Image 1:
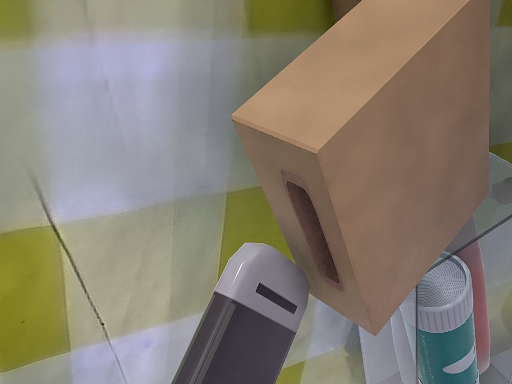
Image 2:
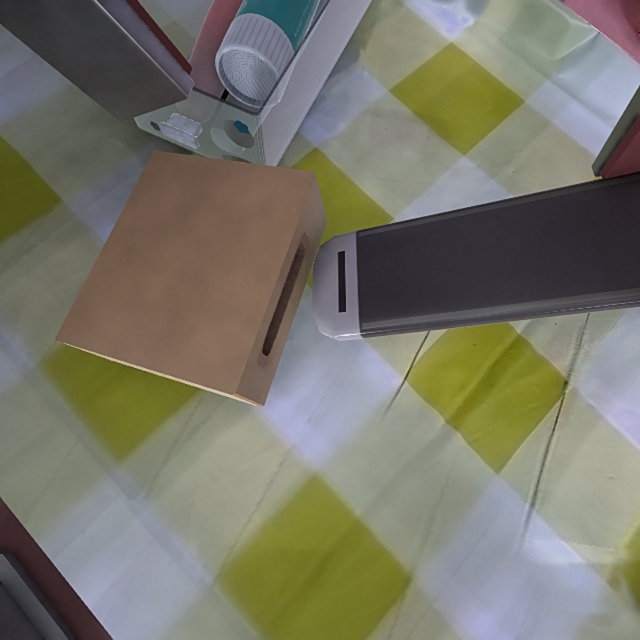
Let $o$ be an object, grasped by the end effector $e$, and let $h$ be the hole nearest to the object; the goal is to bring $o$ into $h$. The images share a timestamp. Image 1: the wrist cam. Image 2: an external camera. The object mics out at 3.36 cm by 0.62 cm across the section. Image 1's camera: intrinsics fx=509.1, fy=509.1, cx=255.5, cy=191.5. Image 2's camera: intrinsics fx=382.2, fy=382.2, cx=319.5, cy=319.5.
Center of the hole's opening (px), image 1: (315, 236)
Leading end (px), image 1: (283, 257)
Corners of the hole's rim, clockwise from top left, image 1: (282, 178), (308, 190), (342, 286), (320, 273)
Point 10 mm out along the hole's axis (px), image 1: (285, 268)
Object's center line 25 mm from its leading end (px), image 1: (239, 358)
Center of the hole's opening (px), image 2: (284, 297)
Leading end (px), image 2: (315, 290)
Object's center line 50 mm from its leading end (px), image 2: (493, 260)
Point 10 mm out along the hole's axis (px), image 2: (317, 305)
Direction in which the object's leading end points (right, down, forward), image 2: [-0.93, 0.13, 0.34]
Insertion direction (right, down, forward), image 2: [-0.94, -0.22, 0.26]
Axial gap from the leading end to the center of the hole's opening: 5 mm
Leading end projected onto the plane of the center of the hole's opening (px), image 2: (298, 286)
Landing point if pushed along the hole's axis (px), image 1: (298, 242)
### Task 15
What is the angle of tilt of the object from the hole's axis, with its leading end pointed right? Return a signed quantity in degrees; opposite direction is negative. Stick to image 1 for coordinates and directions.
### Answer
-19
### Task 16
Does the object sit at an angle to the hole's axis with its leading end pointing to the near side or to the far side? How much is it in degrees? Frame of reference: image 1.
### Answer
Near side, 8°
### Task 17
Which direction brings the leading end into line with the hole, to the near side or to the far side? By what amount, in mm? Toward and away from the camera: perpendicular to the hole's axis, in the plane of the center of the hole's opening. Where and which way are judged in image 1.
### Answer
Near side, 10 mm
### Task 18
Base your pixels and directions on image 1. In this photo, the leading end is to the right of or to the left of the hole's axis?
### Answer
Left
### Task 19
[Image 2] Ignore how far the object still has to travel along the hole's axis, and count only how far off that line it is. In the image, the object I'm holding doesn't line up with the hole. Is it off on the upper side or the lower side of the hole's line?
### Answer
upper
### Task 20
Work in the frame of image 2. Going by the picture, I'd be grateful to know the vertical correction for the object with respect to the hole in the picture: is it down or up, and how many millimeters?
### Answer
Down, 4 mm
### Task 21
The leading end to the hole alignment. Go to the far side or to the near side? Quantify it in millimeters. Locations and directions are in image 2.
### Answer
Near side, 10 mm
